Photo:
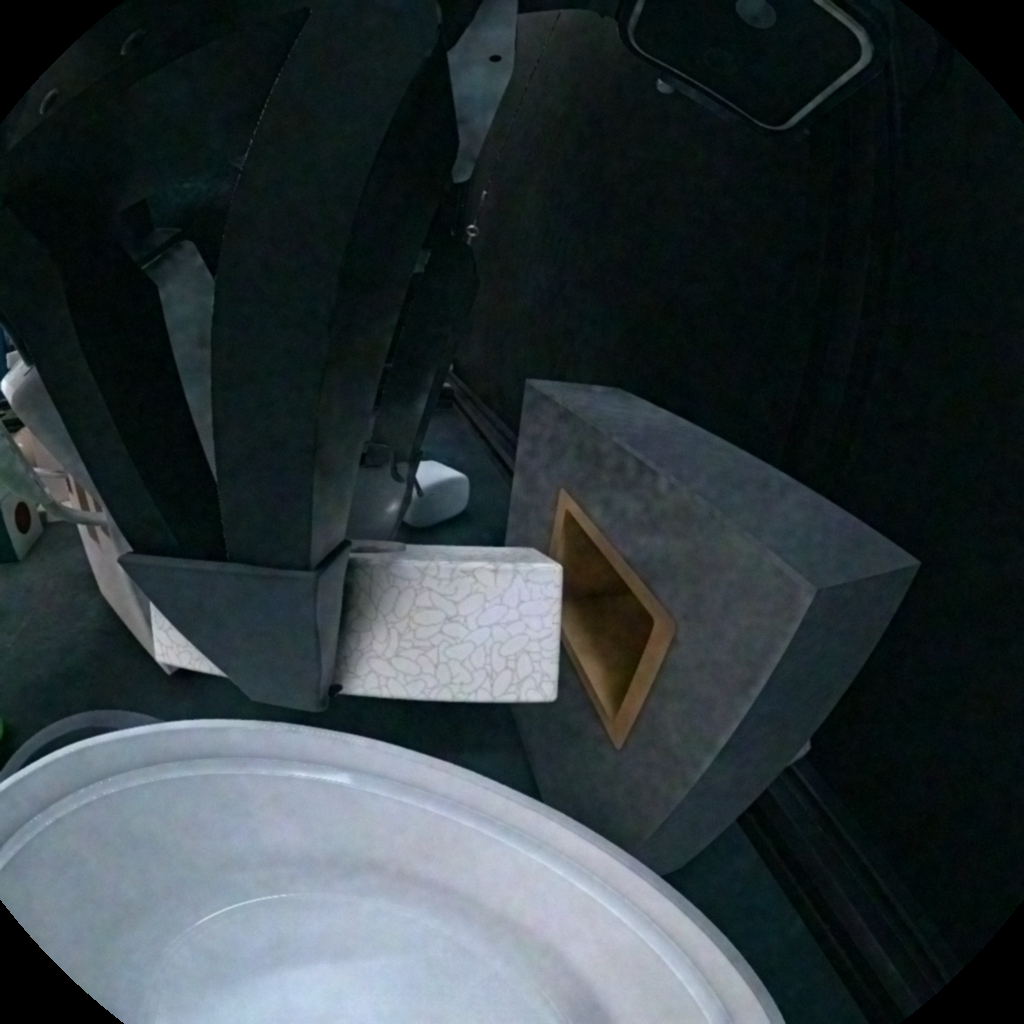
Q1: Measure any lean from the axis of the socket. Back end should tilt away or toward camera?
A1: toward
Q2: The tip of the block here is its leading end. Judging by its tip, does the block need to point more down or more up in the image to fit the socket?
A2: up
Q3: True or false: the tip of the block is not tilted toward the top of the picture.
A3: True
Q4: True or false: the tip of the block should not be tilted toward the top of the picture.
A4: False
